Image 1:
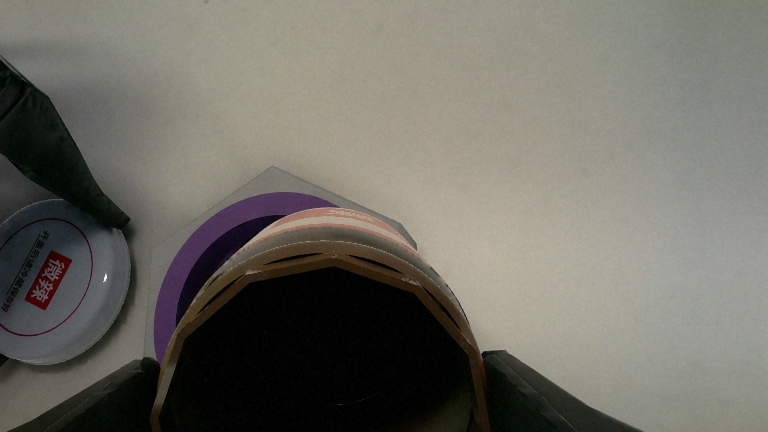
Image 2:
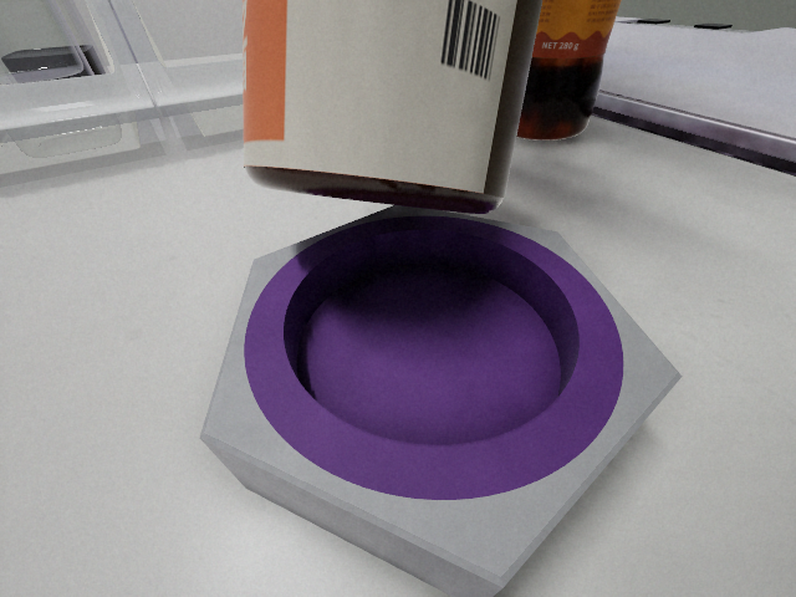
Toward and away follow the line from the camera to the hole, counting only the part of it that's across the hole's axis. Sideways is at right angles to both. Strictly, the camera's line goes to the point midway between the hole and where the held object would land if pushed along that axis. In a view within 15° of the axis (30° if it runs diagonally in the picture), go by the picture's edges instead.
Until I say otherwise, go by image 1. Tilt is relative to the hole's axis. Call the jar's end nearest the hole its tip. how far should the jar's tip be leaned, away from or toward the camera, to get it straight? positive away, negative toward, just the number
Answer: -26°

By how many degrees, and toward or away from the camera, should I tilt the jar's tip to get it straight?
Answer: 26 degrees, toward the camera.

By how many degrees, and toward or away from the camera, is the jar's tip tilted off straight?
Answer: 26 degrees, away from the camera.

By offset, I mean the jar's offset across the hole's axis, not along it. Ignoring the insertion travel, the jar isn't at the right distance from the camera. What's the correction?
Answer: Move it farther from the camera.

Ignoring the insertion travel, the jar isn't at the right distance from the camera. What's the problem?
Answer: It's too close to the camera.

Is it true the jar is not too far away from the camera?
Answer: Yes

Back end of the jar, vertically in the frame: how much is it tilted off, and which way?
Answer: 11°, down

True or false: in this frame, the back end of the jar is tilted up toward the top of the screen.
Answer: False

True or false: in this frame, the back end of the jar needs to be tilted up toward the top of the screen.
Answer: True
